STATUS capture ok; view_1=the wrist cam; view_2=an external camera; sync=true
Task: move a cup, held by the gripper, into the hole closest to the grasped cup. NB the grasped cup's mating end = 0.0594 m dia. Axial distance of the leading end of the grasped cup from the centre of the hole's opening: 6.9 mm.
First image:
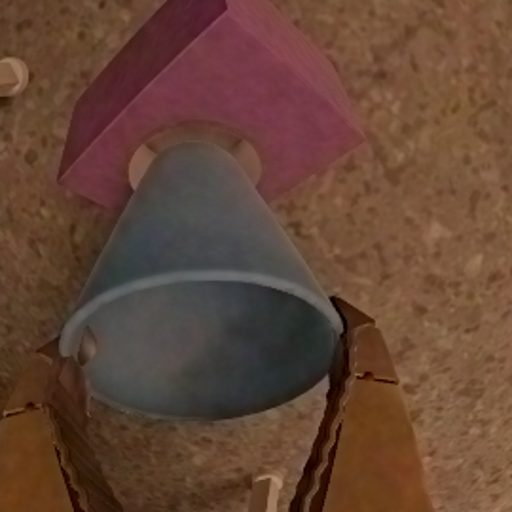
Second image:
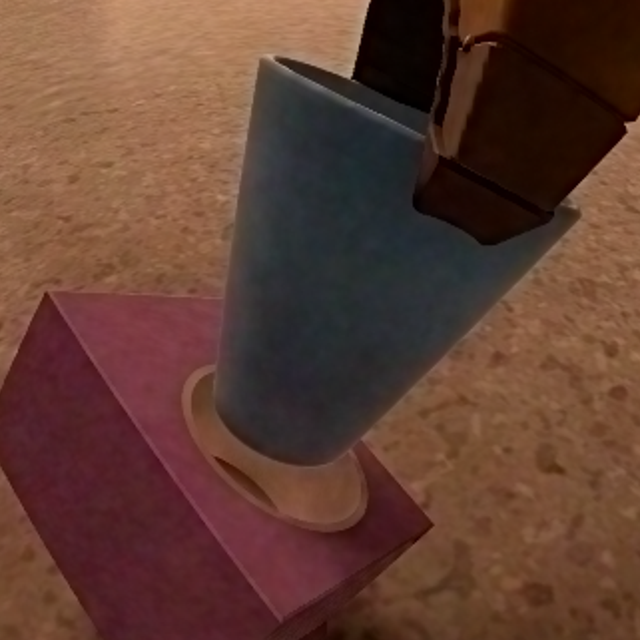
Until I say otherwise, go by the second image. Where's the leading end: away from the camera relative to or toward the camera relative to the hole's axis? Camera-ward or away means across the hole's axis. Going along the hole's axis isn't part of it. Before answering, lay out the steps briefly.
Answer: The second image: leading end at (280,420), hole at (280,441)
The first image: leading end at (193,179), hole at (195,175)
Let g be the gap along the axis, d the offset away from the second image's camera, and s the offset to the right in the second image
s ≈ -3.9 mm
In the second image it looks 4.6 mm out along the axis: 0.86 g + 0.51 d + 0.01 s = 4.6
In the first image it looks -0.8 mm across the axis (right is positive): 0.92 d - 0.38 s = -0.8
Solving: g = 6.9 mm, d = -2.5 mm
Answer: Toward

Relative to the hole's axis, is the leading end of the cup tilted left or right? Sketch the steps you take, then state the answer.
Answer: Leading end at (280,420)
50 mm back along its center line: (352,272)
If it were straight, that would be at (386,290)
The difference has a component of 37.8 px left
At about 3.87 px/mm, that's 37.8 / 3.87 = 9.8 mm
Its back end leans asin(9.8 / 50) = 11° that way, so its leading end points right
Answer: Right

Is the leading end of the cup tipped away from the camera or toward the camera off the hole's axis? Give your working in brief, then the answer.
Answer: If it were straight, the cup would be seen about 61° from end-on
It's seen about 57° from end-on
Its back end leans 61 - 57 = 4° toward the camera, so its leading end points away from the camera
Answer: Away

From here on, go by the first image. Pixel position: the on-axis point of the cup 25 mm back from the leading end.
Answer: (195,216)

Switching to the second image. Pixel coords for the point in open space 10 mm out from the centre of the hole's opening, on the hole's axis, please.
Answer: (299,418)

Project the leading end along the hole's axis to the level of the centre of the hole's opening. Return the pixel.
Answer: (267,436)

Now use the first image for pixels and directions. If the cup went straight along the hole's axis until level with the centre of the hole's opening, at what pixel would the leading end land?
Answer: (192,168)
